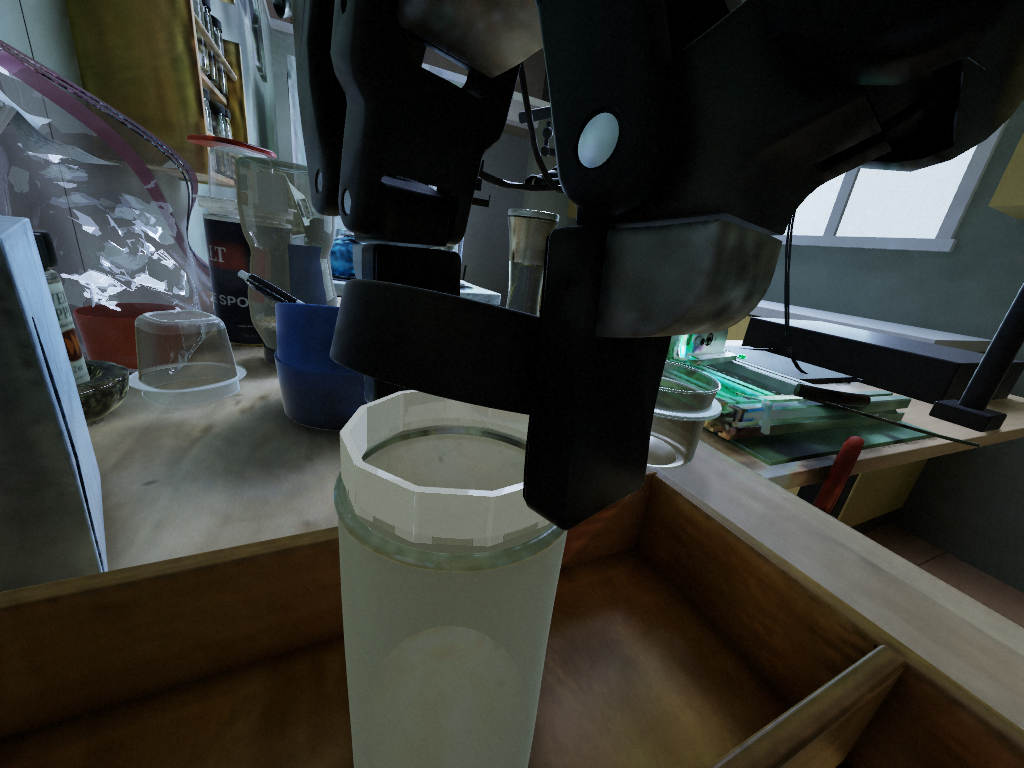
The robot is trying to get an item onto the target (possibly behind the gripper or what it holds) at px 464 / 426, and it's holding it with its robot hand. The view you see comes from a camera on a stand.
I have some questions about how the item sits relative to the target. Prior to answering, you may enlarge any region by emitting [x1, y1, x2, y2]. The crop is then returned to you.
[250, 140, 720, 610]
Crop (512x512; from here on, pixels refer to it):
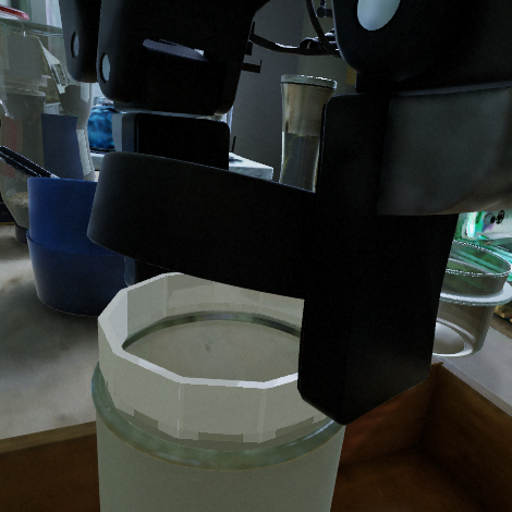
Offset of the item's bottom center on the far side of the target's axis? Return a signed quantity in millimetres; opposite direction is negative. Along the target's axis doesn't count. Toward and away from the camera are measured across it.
0
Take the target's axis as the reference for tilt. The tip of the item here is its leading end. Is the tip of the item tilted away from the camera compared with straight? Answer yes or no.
no
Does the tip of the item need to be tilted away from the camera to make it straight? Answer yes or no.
yes
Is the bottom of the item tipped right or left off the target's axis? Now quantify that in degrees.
8° left
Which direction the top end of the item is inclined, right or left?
It is inclined to the right.
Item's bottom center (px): (242, 266)
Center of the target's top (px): (233, 312)
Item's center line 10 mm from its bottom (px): (255, 210)
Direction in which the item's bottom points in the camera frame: [-0.23, 0.97, 0.10]
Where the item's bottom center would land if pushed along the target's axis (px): (238, 312)
